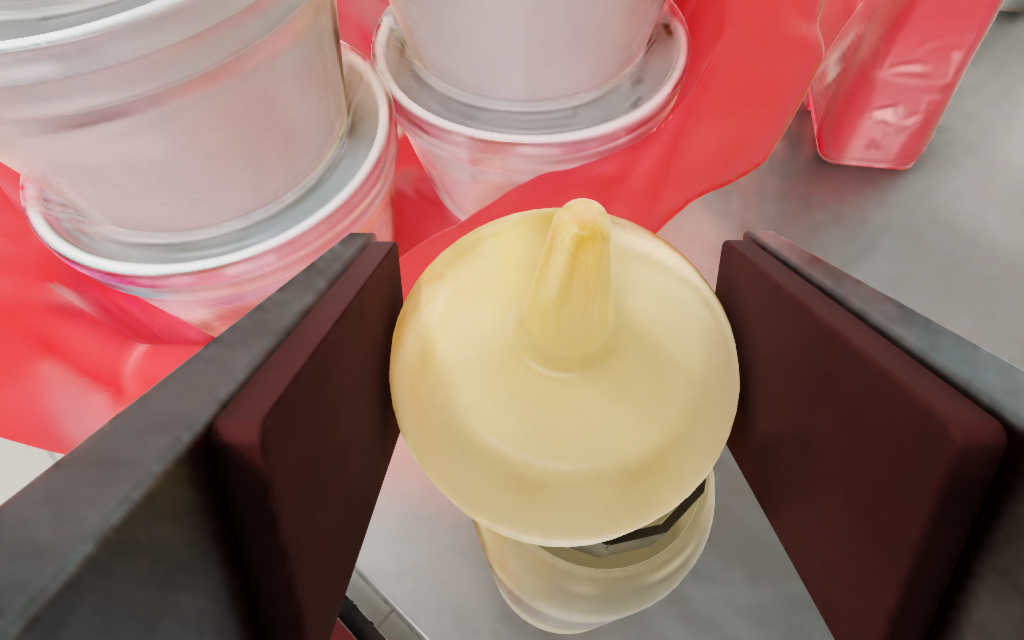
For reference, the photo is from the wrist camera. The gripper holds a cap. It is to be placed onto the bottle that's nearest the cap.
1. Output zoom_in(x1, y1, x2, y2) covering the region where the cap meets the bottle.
zoom_in(240, 50, 830, 640)
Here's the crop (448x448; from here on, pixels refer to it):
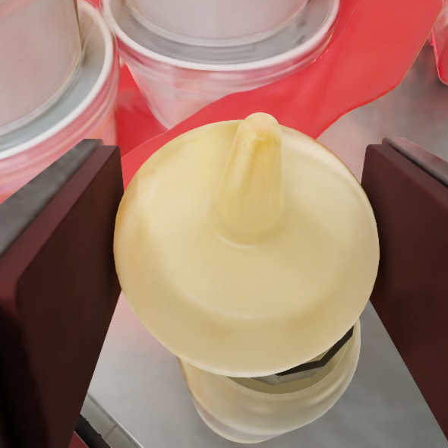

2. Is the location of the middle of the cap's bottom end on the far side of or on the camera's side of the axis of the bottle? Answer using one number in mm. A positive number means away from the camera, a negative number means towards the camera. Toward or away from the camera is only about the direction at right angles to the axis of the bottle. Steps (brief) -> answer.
Lower end at (240, 254), bottle at (277, 291)
Gap along the axis ≈ 21.9 mm
Pushed straight on, it lands at (236, 294)
Its miss has a component of 13.2 px towards the camera
Scale that way ≈ 4.13 px/mm
Offset = 13.2 / 4.13 = 3.2 mm
So: -3.2

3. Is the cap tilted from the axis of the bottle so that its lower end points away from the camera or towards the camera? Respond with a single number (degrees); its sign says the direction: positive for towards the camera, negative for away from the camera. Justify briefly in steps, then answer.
Lower end at (240, 254)
30 mm back along its center line: (252, 179)
If it were straight, that would be at (251, 155)
The difference has a component of 22.0 px towards the camera
At about 6.59 px/mm, that's 22.0 / 6.59 = 3.3 mm
Its upper end leans asin(3.3 / 30) = 6° that way, so its lower end points away from the camera
So: -6

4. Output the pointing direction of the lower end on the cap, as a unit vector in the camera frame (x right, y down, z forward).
[0.03, 0.41, 0.91]

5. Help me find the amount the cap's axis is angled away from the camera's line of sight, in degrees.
18 degrees

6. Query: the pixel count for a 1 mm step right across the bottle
4.4
